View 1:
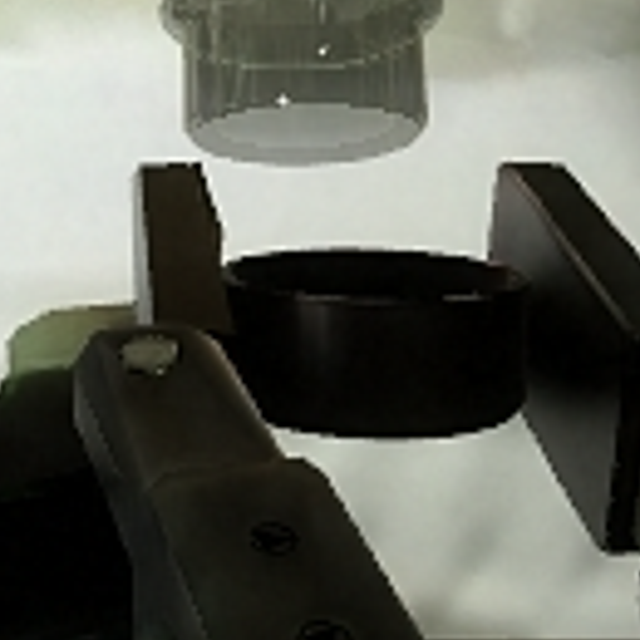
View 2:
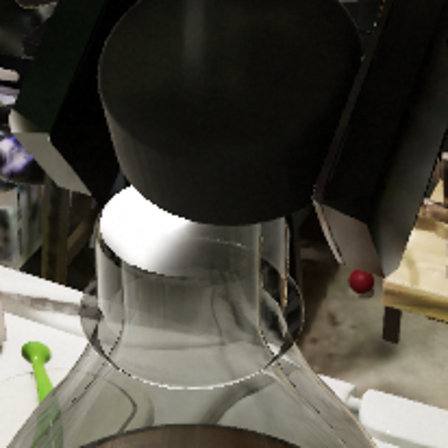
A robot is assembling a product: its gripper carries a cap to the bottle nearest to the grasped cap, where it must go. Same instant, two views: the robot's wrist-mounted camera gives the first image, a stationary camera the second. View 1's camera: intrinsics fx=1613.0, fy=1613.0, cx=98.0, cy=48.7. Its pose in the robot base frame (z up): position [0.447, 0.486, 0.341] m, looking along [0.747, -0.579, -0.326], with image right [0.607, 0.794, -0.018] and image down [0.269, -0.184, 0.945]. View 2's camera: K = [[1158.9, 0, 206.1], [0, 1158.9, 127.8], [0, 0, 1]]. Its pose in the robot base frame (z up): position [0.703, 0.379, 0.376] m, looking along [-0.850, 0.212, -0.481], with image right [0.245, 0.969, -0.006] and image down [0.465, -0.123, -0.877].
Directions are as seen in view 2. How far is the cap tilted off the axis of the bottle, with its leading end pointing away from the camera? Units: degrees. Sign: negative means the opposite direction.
20

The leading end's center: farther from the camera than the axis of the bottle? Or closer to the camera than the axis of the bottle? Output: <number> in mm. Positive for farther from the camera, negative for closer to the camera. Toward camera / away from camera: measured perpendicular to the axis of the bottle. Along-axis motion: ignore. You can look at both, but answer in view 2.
-0.7
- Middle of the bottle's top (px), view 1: (303, 138)
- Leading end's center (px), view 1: (369, 272)
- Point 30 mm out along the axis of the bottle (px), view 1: (310, 441)
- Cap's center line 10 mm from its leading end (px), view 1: (368, 373)
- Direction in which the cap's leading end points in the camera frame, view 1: [0.00, -1.00, -0.04]
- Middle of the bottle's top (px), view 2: (190, 219)
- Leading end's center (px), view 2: (240, 124)
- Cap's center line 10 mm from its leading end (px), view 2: (230, 66)
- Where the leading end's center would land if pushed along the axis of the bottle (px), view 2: (239, 222)
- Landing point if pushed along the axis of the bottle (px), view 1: (364, 134)
